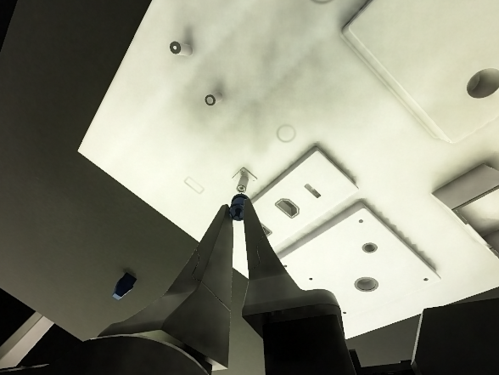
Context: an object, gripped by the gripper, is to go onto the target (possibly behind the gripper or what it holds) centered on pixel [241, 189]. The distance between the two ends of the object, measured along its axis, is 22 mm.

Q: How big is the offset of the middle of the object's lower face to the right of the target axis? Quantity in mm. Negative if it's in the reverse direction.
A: 3.0
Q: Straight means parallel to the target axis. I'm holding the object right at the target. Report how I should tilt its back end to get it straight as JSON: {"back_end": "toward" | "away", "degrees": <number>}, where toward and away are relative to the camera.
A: {"back_end": "away", "degrees": 12}
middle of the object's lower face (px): (241, 202)
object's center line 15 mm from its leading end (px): (238, 212)
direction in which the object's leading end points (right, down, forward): [0.09, -0.17, 0.98]
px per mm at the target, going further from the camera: 1.0
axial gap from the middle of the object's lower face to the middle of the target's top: 17.1 mm
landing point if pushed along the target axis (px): (245, 188)
